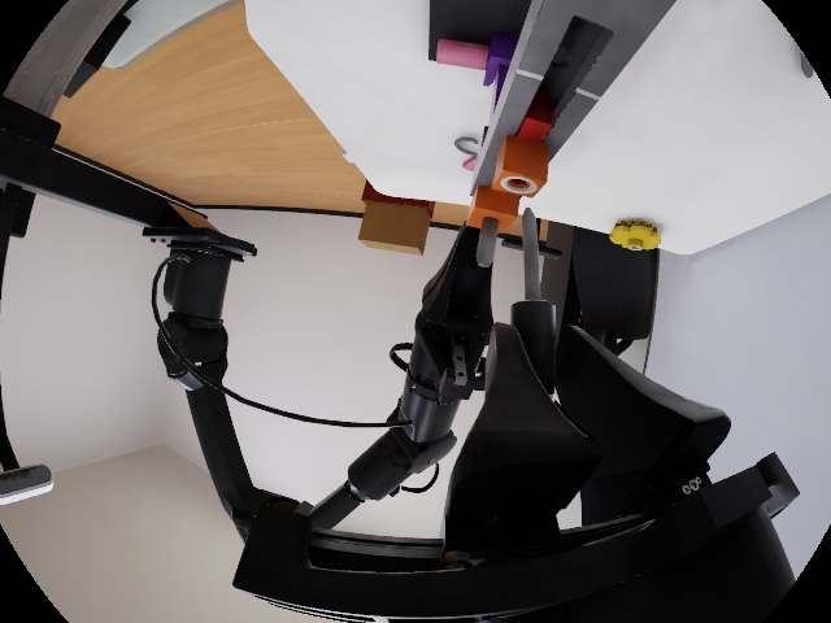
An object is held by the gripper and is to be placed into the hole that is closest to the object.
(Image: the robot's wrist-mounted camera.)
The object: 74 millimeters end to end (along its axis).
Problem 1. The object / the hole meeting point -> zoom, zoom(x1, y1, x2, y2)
zoom(480, 140, 610, 270)
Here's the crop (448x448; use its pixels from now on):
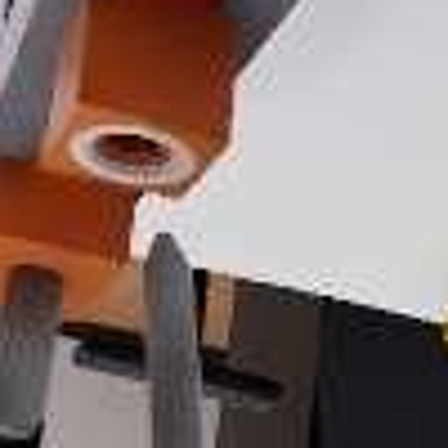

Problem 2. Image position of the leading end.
[163, 233]

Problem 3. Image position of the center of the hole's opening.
[132, 156]

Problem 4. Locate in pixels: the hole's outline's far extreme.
[131, 174]

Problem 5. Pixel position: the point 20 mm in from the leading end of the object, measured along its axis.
[174, 390]

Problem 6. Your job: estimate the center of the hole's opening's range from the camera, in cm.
13.4 cm

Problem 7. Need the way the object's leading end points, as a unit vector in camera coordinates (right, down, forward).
[0.05, -0.99, 0.16]

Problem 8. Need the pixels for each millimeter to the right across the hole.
8.5

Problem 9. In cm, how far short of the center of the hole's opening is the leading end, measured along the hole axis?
0.69 cm

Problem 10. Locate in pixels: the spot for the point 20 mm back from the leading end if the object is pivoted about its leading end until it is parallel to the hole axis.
[142, 392]

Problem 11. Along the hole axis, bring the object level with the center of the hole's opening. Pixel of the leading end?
[169, 182]

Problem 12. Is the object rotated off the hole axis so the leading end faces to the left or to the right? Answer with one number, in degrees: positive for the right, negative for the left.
-10.3

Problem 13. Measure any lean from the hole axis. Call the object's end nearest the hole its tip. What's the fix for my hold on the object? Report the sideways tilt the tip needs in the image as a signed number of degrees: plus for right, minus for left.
10.3°

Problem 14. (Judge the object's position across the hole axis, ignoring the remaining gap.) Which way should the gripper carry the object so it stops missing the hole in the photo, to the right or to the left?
It should carry it to the left.

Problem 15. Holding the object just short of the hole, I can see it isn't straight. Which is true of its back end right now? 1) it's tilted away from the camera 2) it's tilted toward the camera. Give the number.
2

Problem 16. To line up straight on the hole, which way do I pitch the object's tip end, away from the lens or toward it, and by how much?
Toward the lens, 5.4°

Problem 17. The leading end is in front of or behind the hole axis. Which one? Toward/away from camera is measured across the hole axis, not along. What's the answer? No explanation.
Behind

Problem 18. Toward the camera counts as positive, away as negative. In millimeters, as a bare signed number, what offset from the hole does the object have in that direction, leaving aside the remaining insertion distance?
-5.7
